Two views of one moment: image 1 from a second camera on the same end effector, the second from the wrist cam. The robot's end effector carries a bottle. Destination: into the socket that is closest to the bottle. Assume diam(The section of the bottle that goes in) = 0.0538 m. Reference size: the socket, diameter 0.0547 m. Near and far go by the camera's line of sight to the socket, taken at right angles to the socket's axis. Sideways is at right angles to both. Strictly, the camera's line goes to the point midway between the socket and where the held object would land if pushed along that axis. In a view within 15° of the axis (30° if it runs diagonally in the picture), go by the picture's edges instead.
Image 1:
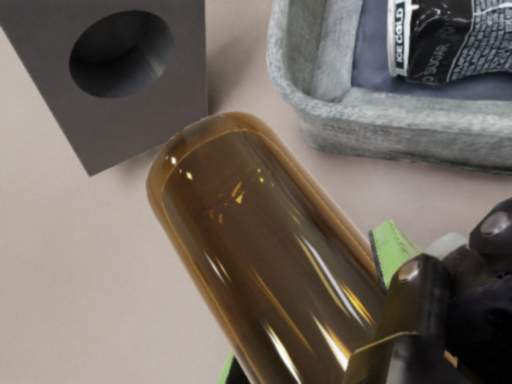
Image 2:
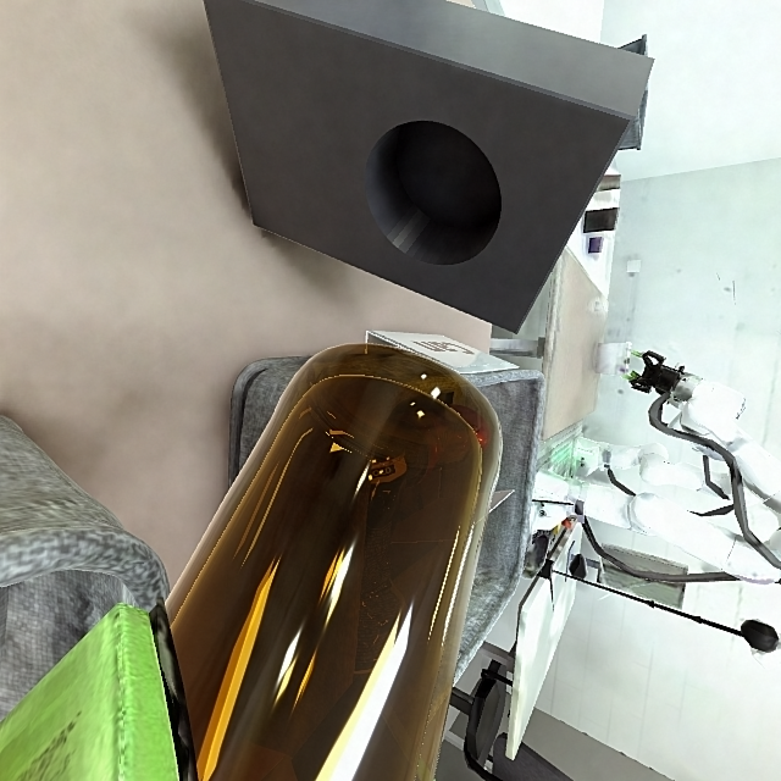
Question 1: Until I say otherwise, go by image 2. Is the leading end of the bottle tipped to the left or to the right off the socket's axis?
left
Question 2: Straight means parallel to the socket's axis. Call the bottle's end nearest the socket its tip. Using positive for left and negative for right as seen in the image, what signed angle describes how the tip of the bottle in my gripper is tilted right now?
7°
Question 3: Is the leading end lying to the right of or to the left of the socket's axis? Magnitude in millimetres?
27.1 mm right
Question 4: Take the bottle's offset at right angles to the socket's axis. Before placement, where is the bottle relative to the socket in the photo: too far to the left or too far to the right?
It's too far to the right.
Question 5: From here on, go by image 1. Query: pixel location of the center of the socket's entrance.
(125, 58)
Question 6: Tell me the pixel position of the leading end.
(205, 159)
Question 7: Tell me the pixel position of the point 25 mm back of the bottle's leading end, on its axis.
(240, 210)
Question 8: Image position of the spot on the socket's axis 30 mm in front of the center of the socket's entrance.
(151, 101)
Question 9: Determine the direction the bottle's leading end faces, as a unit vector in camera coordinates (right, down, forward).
[-0.54, -0.72, 0.43]
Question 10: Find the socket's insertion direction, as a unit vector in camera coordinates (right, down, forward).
[-0.53, -0.79, 0.32]
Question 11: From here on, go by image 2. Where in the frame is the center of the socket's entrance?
(428, 202)
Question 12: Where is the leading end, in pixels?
(402, 403)
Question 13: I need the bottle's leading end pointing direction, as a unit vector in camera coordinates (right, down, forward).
[0.33, -0.79, 0.52]
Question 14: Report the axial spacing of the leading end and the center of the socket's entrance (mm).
84.5
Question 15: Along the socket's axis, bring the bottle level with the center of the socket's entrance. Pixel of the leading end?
(500, 227)
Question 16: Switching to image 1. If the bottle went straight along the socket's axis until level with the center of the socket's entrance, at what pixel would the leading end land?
(111, 12)
